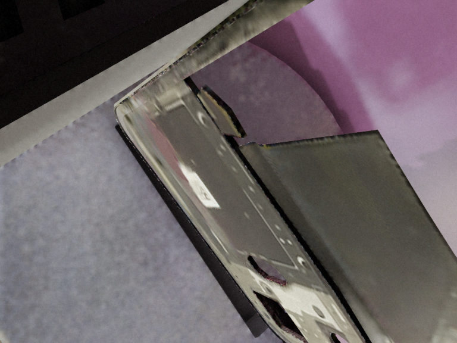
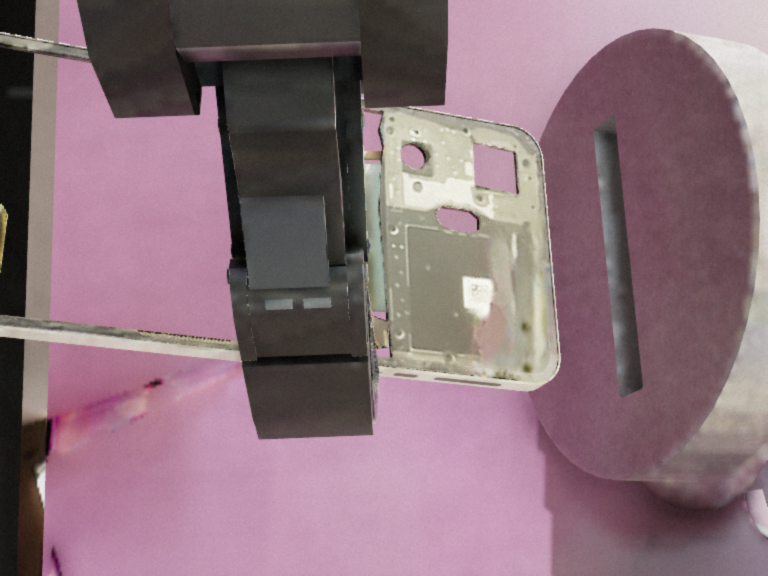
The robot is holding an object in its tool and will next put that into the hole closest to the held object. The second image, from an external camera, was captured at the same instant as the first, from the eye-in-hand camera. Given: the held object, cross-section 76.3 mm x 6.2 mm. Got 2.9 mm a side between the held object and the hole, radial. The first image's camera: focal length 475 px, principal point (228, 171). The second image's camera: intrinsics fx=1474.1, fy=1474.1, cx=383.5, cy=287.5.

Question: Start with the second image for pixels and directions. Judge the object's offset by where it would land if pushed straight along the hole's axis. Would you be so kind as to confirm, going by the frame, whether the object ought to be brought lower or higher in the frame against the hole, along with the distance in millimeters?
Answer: Higher, 3.3 mm

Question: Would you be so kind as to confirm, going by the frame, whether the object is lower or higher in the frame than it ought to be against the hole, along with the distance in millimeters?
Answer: Lower, 3.3 mm

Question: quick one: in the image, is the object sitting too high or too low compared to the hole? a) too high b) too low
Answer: b

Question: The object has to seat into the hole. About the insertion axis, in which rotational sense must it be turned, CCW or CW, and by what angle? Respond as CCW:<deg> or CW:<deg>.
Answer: CW:4

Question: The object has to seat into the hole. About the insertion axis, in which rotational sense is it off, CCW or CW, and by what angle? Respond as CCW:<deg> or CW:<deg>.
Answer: CCW:4

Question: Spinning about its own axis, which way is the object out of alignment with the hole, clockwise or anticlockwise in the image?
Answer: It's out anticlockwise.

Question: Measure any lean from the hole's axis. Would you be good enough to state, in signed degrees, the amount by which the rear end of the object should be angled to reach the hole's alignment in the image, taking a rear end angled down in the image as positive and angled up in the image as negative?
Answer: +2°

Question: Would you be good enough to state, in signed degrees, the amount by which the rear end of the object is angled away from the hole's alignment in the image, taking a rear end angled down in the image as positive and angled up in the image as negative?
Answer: -2°

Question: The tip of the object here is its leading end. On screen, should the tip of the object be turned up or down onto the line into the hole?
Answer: up

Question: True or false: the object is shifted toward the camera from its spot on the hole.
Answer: True

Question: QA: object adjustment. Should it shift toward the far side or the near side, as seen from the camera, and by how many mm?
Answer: Far side, 8.6 mm
